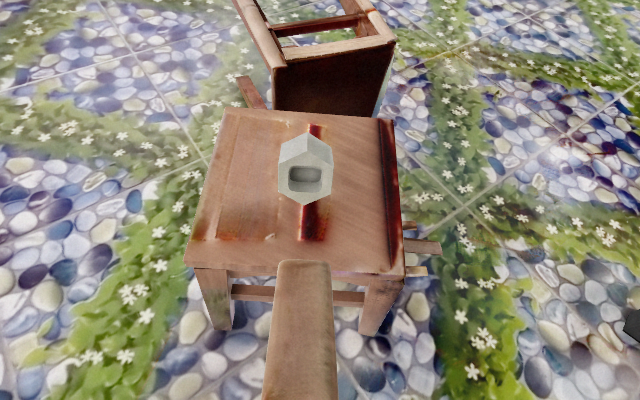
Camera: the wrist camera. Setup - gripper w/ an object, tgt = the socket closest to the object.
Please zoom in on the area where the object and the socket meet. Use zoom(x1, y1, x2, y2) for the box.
zoom(130, 60, 470, 400)
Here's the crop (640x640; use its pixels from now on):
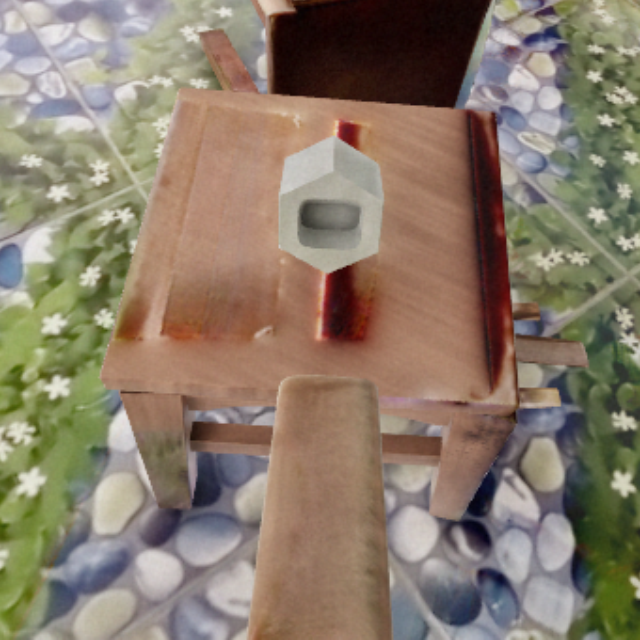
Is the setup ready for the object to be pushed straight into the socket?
No. Shift the object 6 mm to the far side. Then push it straight in.
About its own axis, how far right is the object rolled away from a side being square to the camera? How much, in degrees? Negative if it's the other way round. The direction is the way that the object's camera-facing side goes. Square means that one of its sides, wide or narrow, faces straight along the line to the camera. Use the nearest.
2
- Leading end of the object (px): x=327, y=401
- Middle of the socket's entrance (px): x=330, y=224
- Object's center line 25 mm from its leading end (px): x=325, y=466
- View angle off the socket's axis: 28°
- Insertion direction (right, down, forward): [-0.03, -0.53, 0.85]
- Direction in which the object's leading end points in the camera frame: [-0.02, -0.52, 0.85]
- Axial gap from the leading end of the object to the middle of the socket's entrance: 124 mm
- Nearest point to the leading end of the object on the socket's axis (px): x=327, y=414
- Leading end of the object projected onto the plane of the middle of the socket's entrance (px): x=330, y=214
